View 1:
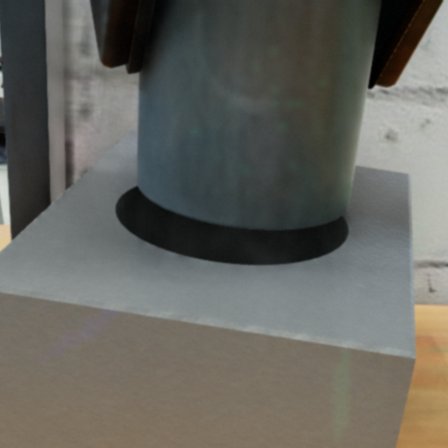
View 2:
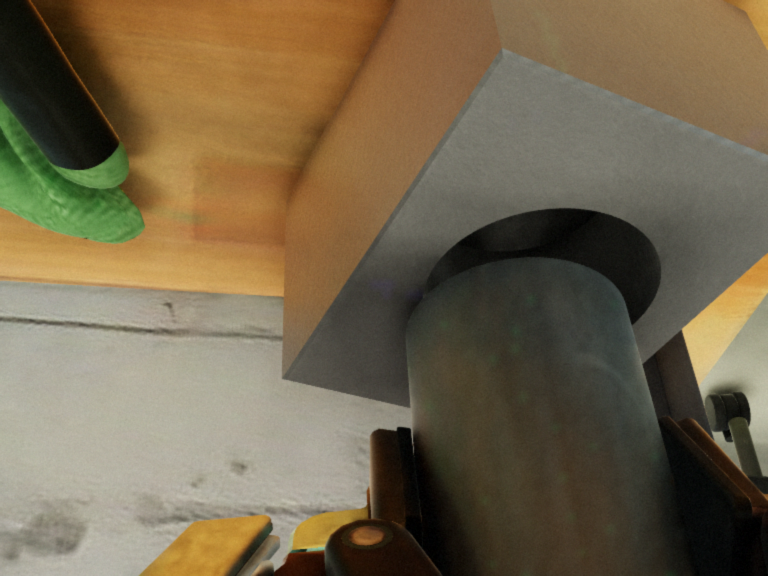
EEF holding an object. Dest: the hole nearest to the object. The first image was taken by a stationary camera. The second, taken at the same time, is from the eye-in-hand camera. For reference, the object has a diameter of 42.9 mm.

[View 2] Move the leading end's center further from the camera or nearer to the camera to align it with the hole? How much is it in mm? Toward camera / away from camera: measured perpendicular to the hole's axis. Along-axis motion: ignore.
nearer, 6.9 mm
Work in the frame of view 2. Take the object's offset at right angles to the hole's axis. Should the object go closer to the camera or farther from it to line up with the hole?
Closer
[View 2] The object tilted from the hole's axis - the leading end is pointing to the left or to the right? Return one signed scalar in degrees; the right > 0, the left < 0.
1
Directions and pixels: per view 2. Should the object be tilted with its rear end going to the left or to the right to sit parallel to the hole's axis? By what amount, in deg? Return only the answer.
right, 1°
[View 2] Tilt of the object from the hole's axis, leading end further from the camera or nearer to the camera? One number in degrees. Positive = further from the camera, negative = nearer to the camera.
-1
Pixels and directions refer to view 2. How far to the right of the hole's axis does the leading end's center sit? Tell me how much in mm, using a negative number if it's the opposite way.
-6.2
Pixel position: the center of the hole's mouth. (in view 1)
(234, 215)
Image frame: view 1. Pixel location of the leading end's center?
(244, 190)
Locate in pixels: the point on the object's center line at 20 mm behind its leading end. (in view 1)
(253, 89)
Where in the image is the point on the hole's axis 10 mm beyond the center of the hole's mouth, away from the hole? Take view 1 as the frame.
(238, 165)
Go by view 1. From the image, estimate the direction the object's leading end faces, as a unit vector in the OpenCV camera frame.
[-0.13, 0.85, 0.50]
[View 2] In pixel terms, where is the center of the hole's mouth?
(541, 293)
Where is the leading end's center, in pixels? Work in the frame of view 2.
(515, 329)
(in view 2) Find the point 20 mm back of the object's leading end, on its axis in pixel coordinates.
(530, 417)
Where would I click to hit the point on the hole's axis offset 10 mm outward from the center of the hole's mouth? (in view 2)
(550, 335)
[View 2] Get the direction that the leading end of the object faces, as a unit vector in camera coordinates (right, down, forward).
[-0.04, -0.77, 0.64]
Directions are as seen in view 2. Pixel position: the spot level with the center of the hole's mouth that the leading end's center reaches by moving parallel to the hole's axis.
(513, 322)
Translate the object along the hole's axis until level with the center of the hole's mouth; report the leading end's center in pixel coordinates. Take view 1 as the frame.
(243, 199)
